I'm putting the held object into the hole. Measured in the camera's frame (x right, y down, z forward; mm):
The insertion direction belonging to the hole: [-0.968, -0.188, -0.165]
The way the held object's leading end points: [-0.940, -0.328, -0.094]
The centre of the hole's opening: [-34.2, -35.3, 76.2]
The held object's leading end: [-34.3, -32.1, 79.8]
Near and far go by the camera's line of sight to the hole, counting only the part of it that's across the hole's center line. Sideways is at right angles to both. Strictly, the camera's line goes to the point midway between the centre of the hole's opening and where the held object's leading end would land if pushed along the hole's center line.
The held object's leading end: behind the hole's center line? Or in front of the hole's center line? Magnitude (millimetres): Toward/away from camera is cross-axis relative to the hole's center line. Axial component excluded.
behind, 2.4 mm
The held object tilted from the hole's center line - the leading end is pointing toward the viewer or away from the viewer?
away
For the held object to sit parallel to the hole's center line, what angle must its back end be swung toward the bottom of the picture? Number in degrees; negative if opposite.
-7
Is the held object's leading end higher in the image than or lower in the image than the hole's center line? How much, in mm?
lower, 4.0 mm
